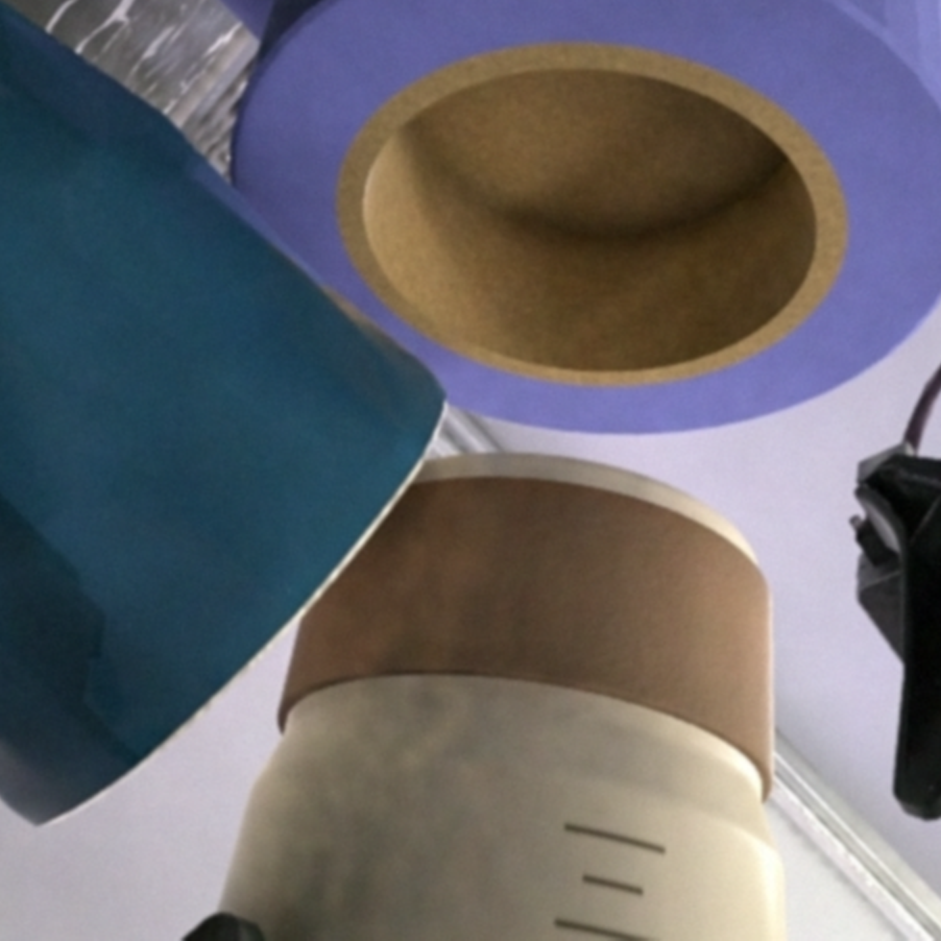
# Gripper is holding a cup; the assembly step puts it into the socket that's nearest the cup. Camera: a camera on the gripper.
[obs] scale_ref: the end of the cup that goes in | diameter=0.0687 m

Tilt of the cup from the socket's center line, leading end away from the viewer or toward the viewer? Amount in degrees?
0.8 deg toward
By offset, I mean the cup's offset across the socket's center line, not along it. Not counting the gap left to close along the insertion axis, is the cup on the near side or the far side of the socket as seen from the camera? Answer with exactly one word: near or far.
far
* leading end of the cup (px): [543, 555]
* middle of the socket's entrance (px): [583, 241]
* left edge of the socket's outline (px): [363, 218]
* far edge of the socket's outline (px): [567, 369]
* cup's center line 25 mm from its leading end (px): [524, 712]
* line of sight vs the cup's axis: 63.9 deg
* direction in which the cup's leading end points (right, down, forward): [0.15, -0.84, 0.53]
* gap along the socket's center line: 44.7 mm
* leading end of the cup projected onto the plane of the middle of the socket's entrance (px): [571, 323]
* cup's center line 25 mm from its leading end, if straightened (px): [524, 711]
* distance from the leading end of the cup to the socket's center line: 21.4 mm
